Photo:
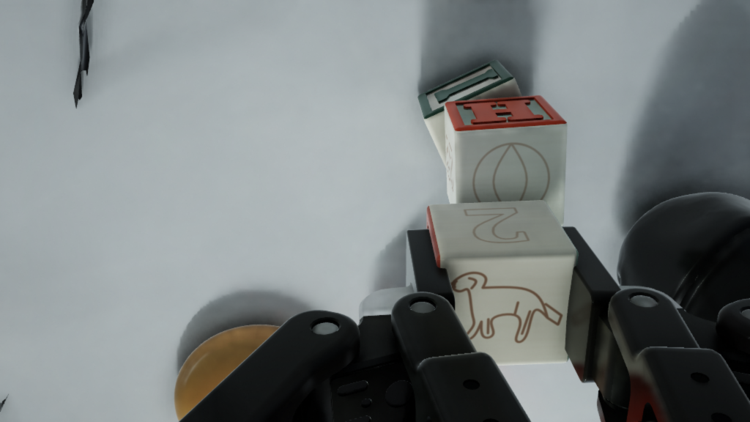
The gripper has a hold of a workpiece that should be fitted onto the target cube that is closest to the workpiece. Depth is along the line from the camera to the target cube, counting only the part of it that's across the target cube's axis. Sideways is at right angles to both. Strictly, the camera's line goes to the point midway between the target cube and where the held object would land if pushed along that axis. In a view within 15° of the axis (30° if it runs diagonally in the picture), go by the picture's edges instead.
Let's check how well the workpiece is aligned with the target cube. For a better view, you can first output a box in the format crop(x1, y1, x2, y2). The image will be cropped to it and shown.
crop(290, 32, 680, 422)
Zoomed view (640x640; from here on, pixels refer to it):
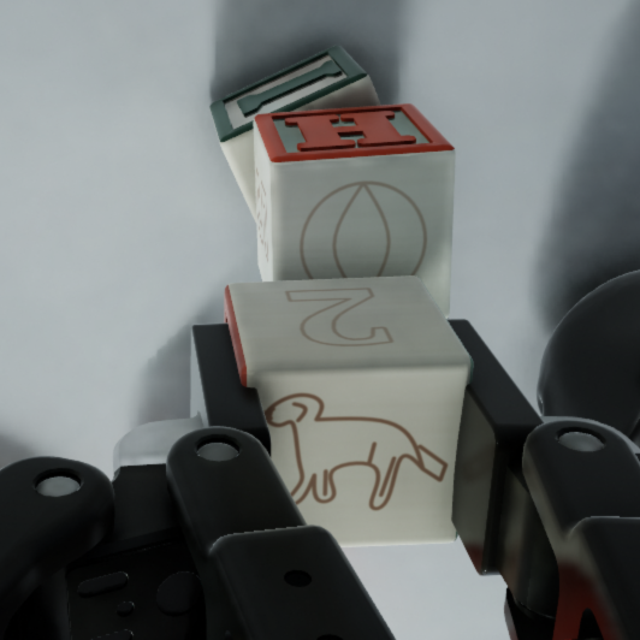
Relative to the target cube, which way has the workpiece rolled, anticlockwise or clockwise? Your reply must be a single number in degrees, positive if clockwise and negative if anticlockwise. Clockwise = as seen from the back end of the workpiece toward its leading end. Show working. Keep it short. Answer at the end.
Across its leading end, its midline runs from (223, 365) to (414, 357)
Matched to the target cube, that would run from (223, 368) to (415, 354)
So it's rolled about 2° clockwise
Final answer: 2
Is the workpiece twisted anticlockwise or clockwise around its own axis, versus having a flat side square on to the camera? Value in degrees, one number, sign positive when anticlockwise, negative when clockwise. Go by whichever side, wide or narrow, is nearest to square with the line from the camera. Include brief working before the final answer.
Across its leading end, its midline runs from (223, 365) to (414, 357)
Square to the camera, that would run from (229, 394) to (411, 328)
So it's rolled about 20° clockwise
Final answer: -20
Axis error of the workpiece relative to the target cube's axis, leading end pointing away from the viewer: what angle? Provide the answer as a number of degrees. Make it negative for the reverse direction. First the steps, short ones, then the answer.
If it were straight, the workpiece would be seen about 28° from end-on
It's seen about 28° from end-on
Its back end leans 28 - 28 = 0°
Final answer: 0
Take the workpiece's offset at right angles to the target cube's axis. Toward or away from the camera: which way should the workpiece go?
Toward the camera
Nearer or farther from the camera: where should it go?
nearer
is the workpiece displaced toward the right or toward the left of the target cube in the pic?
toward the left
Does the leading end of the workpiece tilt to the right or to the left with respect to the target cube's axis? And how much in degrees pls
Left, 1°
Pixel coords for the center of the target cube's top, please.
(363, 244)
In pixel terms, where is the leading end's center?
(319, 361)
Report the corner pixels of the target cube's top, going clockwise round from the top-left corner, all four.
(269, 159), (458, 145), (451, 323), (274, 335)
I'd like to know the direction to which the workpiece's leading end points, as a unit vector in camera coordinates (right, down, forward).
[-0.02, -0.38, 0.92]
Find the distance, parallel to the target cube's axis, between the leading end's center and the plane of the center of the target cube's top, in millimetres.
9.2 mm
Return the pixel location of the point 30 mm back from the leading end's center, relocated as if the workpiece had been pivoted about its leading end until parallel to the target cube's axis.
(352, 459)
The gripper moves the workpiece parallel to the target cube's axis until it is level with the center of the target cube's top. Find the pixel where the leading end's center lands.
(311, 337)
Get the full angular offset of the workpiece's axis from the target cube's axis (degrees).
1°
